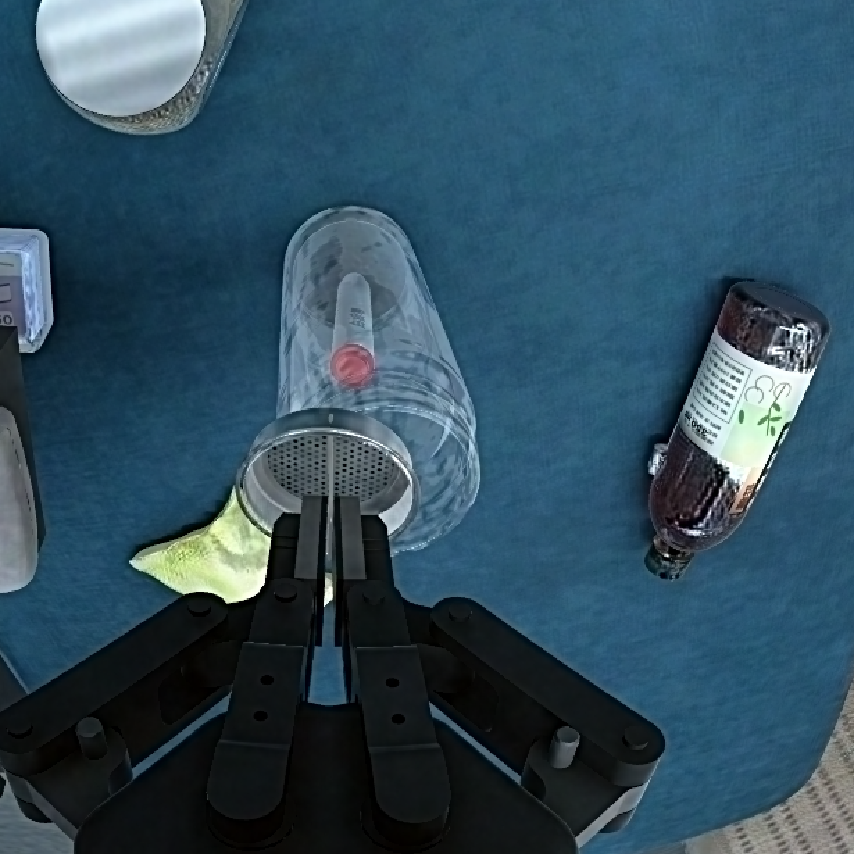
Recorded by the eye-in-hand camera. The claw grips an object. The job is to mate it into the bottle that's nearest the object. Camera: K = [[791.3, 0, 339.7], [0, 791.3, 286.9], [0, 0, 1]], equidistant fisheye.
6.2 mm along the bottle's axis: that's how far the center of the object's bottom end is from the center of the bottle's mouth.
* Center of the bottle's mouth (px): (384, 486)
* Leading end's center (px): (330, 463)
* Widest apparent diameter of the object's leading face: 153 px
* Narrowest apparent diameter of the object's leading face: 108 px
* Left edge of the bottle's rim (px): (296, 496)
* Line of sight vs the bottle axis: 37°
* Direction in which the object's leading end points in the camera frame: [0.06, -0.53, 0.85]
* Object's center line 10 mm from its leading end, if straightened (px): (332, 483)
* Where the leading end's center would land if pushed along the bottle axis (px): (329, 450)
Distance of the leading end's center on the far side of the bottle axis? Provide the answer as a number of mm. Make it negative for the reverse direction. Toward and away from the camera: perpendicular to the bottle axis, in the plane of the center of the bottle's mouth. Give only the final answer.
-15.5
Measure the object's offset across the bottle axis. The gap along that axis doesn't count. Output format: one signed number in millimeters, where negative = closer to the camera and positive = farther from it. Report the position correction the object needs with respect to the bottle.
15.5
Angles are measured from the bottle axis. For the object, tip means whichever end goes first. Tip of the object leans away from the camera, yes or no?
No
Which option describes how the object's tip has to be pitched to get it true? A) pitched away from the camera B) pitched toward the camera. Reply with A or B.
A
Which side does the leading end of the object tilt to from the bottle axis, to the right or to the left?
Right
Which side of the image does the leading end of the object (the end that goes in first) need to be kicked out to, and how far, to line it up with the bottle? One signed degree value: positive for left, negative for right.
7°
